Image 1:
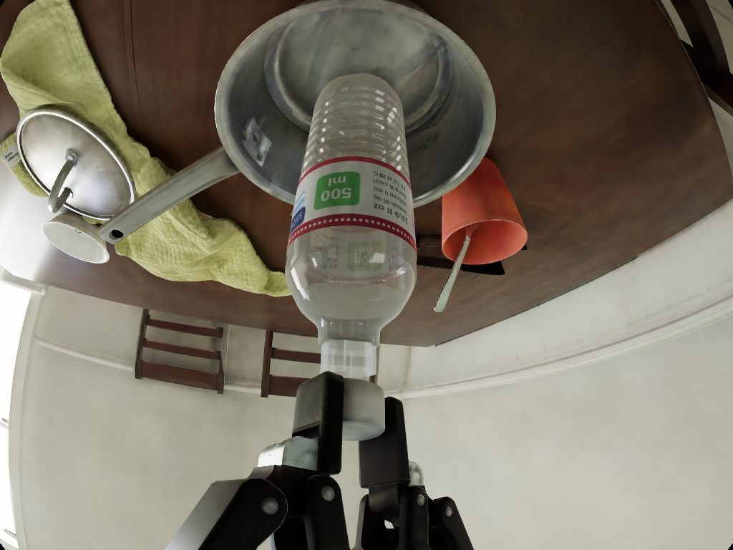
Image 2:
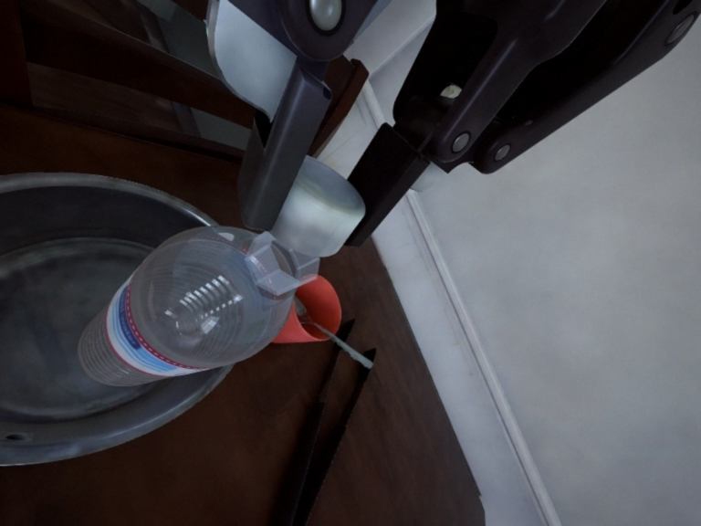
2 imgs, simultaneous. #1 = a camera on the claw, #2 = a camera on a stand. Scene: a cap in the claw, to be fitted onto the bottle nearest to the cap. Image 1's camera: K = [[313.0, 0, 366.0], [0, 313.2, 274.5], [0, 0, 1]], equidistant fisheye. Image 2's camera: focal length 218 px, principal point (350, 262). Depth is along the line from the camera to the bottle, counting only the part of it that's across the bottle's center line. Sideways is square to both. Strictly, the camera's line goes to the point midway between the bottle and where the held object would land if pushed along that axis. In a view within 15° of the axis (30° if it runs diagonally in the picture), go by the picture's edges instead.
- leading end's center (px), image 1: (347, 394)
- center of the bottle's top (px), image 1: (347, 374)
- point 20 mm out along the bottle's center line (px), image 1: (346, 419)
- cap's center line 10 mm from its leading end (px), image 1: (347, 416)
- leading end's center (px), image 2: (302, 223)
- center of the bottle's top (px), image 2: (296, 253)
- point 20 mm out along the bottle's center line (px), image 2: (338, 229)
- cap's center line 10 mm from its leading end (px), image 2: (316, 200)
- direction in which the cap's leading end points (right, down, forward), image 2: [-0.55, 0.63, 0.55]
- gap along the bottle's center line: 9 mm
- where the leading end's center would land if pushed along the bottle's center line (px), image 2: (284, 235)
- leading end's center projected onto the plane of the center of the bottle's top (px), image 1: (348, 372)
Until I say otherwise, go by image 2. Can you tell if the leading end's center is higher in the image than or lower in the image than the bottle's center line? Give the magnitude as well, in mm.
8 mm higher
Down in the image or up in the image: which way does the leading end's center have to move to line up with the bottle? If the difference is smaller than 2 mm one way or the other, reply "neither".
down
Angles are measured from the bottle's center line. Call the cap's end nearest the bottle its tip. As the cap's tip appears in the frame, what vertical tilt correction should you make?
Tip tilted up
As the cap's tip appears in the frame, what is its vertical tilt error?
Tip tilted down
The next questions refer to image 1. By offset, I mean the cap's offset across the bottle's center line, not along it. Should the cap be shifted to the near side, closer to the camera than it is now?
No
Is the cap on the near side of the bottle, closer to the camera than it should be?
Yes
